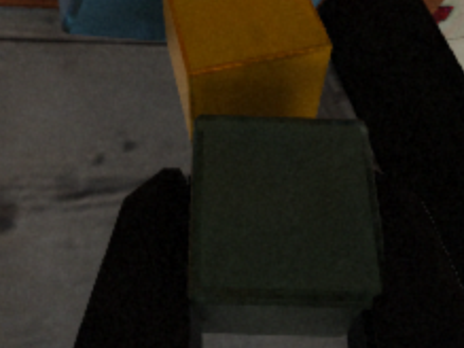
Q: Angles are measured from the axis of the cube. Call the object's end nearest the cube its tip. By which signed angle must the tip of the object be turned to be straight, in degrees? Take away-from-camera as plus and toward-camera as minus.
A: +2.4°

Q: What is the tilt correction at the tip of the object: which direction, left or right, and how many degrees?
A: Left, 15.3°

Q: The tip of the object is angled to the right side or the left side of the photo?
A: It is angled to the right side.

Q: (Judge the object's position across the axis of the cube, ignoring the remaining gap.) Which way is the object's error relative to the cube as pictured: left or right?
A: Left

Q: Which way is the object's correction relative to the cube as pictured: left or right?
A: Right

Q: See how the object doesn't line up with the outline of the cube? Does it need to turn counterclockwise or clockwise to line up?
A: counterclockwise

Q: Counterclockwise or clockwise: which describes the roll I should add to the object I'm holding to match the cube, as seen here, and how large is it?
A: Counterclockwise, 2.6°.

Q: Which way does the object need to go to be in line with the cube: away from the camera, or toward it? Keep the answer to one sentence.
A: It needs to go away from the camera.
